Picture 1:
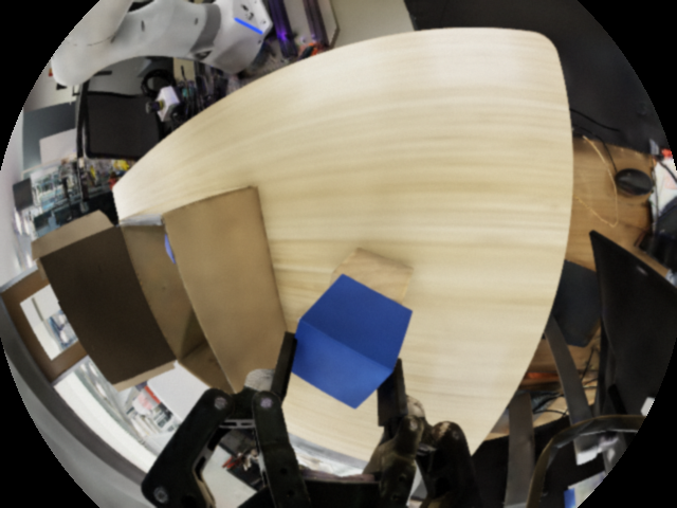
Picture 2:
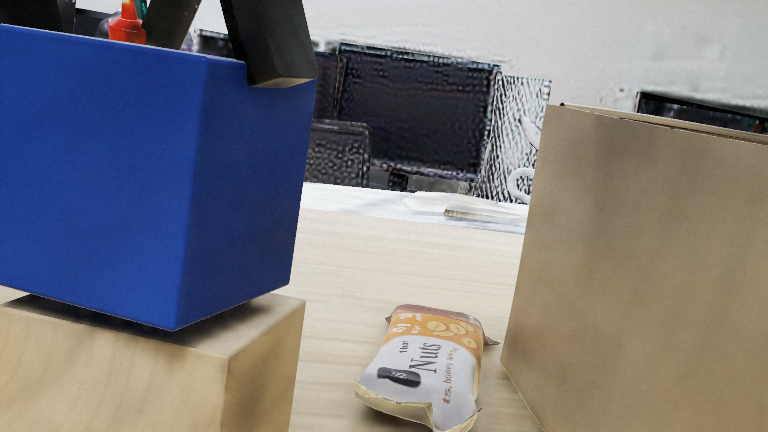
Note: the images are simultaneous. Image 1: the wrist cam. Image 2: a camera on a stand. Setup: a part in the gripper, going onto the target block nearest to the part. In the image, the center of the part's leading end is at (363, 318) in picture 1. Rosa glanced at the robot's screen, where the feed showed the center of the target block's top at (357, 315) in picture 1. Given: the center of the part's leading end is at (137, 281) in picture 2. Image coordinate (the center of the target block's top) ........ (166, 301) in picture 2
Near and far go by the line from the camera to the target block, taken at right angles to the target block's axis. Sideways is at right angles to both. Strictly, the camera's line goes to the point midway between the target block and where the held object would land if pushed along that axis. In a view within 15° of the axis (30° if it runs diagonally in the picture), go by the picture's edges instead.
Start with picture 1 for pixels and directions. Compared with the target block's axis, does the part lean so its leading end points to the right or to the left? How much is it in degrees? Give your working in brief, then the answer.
Leading end at (363, 318)
50 mm back along its center line: (331, 370)
If it were straight, that would be at (331, 371)
The difference has a component of 0.6 px to the left
At about 1.85 px/mm, that's 0.6 / 1.85 = 0.3 mm
Its rear end leans asin(0.3 / 50) = 0° that way
So: 0 degrees
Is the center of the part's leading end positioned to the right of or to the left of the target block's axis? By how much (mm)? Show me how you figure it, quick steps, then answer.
Leading end at (363, 318), target block at (357, 315)
Gap along the axis ≈ 4.5 mm
Pushed straight on, it lands at (365, 314)
Its miss has a component of 6.8 px to the right
Scale that way ≈ 1.41 px/mm
Offset = 6.8 / 1.41 = 4.8 mm
So: right, 4.8 mm
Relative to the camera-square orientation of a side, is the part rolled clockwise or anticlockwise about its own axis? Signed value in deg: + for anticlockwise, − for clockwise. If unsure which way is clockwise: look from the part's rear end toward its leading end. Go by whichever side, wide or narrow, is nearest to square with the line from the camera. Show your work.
Across its leading end, its midline runs from (331, 300) to (395, 335)
Square to the camera, that would run from (331, 299) to (395, 335)
So it's rolled about 1° anticlockwise
So: +1
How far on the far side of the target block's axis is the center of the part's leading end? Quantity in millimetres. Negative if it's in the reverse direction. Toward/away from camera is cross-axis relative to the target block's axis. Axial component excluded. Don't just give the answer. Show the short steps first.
Picture 1: leading end at (363, 318), target block at (357, 315)
Picture 2: leading end at (137, 281), target block at (166, 301)
Let g be the gap along the axis, d the offset away from picture 1's camera, and s the offset to the right in picture 1
s ≈ 4.8 mm
In picture 1 it looks -0.5 mm out along the axis: 0.68 g + 0.74 d - 0.02 s = -0.5
In picture 2 it looks 4.0 mm out along the axis: 0.96 g + 0.23 d + 0.15 s = 4.0
Solving: g = 4.5 mm, d = -4.7 mm
So: -4.7
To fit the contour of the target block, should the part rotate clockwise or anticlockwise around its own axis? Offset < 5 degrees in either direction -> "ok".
anticlockwise
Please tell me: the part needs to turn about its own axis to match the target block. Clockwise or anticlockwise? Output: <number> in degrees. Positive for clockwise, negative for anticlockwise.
-7
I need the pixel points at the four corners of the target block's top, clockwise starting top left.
(331, 272), (403, 301), (379, 351), (320, 324)
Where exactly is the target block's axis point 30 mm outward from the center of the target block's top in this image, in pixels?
(340, 342)
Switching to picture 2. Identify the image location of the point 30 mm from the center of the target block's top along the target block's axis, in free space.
(180, 170)
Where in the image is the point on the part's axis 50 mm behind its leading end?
(162, 53)
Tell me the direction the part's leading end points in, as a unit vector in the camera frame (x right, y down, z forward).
[-0.15, 0.98, 0.15]
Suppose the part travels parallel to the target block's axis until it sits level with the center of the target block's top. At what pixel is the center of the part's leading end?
(135, 300)
